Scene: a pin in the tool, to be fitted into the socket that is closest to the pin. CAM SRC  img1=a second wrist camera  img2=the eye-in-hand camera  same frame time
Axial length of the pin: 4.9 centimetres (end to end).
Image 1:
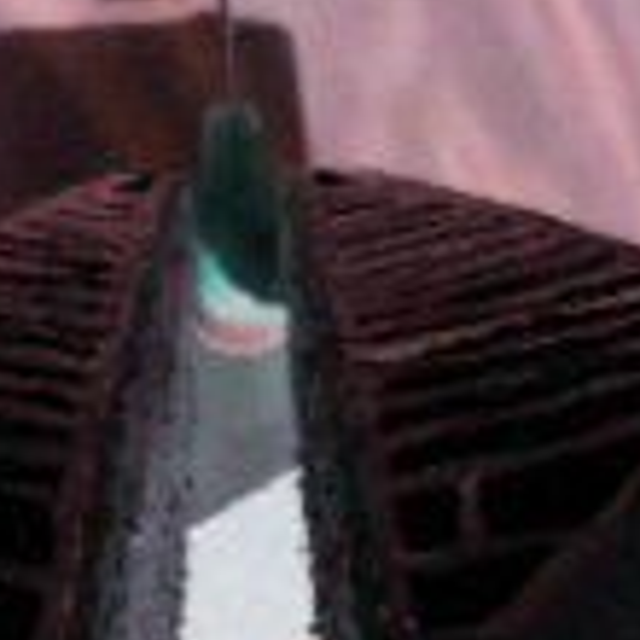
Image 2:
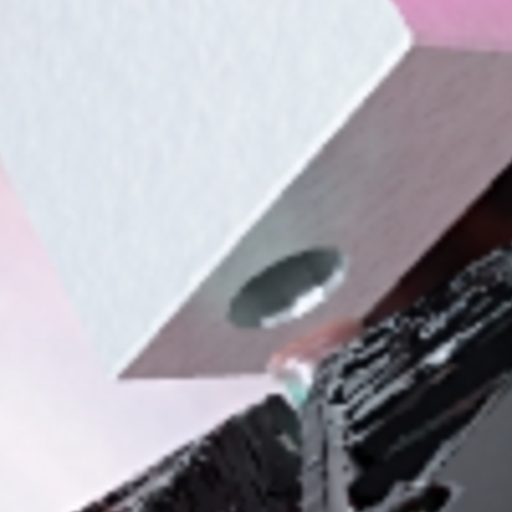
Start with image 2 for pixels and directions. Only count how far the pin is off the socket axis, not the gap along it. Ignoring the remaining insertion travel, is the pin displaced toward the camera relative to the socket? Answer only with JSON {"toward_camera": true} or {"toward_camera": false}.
{"toward_camera": false}
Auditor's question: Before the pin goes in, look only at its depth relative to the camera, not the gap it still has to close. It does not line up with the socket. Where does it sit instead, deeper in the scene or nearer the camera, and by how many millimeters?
Deeper in the scene, 3.0 mm
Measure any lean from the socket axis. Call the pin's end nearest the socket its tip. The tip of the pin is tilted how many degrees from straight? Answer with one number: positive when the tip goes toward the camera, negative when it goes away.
+12°
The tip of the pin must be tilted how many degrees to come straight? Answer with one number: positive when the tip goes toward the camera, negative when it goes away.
-12°
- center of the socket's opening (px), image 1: (235, 372)
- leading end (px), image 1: (244, 314)
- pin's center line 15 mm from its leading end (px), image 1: (233, 167)
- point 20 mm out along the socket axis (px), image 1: (218, 233)
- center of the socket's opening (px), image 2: (288, 288)
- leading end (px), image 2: (311, 343)
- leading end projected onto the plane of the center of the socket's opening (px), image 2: (293, 308)
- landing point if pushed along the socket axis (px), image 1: (246, 333)
